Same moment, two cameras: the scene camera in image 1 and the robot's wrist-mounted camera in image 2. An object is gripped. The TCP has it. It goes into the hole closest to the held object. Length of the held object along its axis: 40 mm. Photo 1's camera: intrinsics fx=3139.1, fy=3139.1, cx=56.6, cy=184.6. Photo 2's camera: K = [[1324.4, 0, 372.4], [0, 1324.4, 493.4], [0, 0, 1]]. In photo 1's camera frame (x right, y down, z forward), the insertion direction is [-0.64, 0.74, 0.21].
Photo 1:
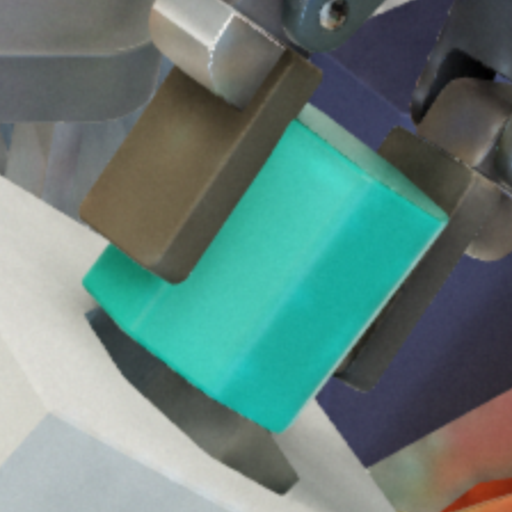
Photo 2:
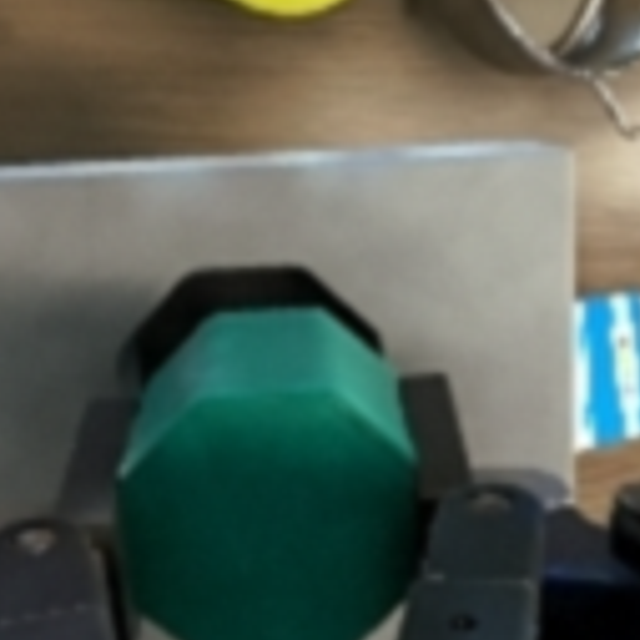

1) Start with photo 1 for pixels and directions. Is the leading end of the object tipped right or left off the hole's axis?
right
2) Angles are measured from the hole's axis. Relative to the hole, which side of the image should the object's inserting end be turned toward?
Left
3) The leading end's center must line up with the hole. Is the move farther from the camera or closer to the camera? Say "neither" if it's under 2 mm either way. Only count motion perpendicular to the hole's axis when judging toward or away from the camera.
neither
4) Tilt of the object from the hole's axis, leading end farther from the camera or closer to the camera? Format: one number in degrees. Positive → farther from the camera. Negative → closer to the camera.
-4
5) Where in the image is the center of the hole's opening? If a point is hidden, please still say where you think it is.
(193, 397)
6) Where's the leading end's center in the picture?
(185, 355)
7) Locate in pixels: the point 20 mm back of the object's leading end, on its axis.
(265, 249)
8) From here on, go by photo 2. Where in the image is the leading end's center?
(273, 429)
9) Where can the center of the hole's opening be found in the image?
(253, 397)
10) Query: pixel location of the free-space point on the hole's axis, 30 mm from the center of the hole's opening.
(243, 447)
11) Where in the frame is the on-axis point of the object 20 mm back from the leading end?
(273, 479)
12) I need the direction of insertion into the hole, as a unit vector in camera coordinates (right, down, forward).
[-0.05, -0.29, 0.96]
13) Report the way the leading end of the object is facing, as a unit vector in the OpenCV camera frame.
[-0.06, -0.39, 0.92]
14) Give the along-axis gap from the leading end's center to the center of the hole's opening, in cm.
0.38
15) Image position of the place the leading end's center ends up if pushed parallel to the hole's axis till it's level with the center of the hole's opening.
(274, 423)
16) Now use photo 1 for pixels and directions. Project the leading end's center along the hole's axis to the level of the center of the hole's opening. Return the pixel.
(169, 374)
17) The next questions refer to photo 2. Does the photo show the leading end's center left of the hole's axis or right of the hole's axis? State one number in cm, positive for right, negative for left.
0.32
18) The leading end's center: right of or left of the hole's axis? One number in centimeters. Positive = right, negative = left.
0.32
